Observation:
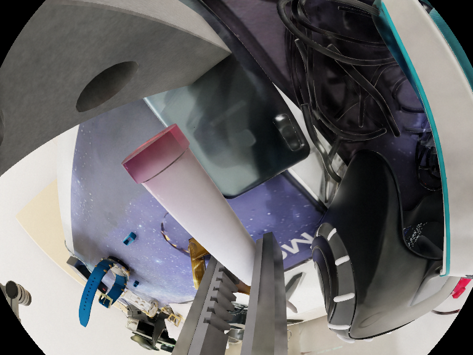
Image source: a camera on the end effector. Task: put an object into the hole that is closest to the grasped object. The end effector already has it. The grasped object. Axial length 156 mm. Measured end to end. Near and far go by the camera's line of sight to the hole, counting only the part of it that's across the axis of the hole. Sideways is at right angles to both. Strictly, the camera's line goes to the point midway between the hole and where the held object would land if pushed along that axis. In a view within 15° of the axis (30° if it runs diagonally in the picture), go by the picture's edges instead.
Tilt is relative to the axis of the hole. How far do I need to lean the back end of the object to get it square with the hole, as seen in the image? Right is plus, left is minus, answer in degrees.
4.3°
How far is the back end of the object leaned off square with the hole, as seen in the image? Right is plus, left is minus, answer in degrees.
-4.3°
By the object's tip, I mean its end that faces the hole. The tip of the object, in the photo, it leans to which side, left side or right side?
right
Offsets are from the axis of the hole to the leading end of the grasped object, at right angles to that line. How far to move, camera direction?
2.7 mm toward the camera.
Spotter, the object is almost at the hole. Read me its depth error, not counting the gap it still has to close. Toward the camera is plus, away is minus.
-2.7 mm
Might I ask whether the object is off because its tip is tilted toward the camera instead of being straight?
Yes
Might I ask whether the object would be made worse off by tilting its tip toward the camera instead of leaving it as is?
Yes
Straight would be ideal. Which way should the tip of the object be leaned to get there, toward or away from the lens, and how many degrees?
Away from the lens, 7.2°
